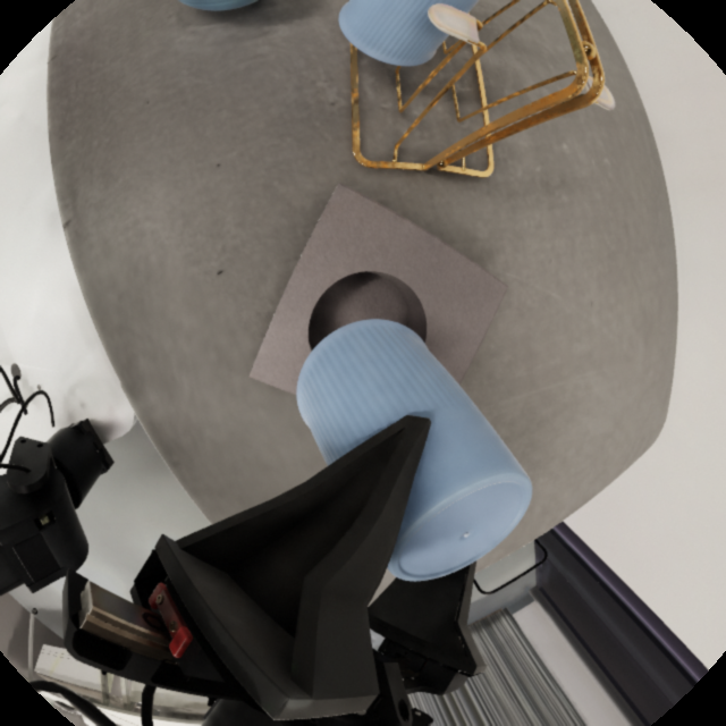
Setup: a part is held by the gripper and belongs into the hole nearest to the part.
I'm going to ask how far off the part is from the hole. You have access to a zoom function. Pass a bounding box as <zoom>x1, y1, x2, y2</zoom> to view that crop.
<zoom>130, 160, 570, 600</zoom>
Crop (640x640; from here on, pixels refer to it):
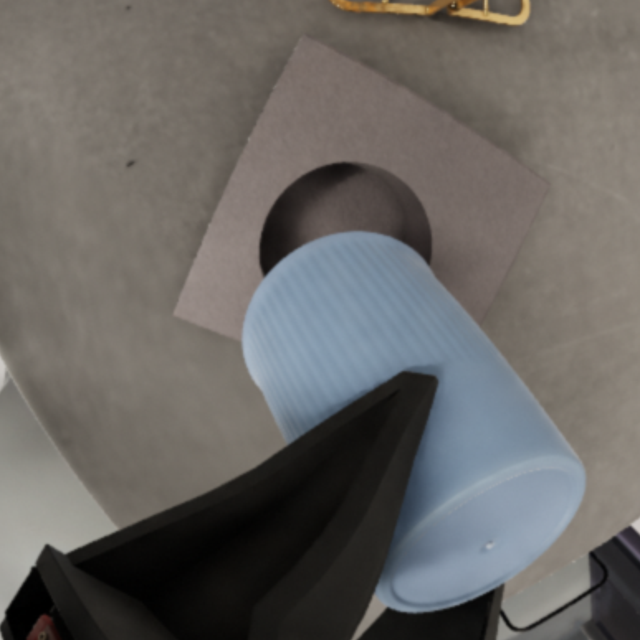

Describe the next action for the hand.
Swing the part's back end 4 degrees left and 7 degrees toward the top of the picture, pivoting on its leading end. Move the part 11.0 mm right and 23.9 mm toward the top of the picture. Then slide it straight in.

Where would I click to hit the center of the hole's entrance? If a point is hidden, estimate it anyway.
[349, 252]

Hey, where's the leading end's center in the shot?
[346, 331]

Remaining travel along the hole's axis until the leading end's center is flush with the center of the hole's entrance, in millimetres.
Hard to tell from this far: probably 20 to 43 mm. A closer look would help.

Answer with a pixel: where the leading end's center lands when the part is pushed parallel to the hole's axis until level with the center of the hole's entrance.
[327, 301]

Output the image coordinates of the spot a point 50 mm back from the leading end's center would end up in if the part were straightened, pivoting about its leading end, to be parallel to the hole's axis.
[385, 389]
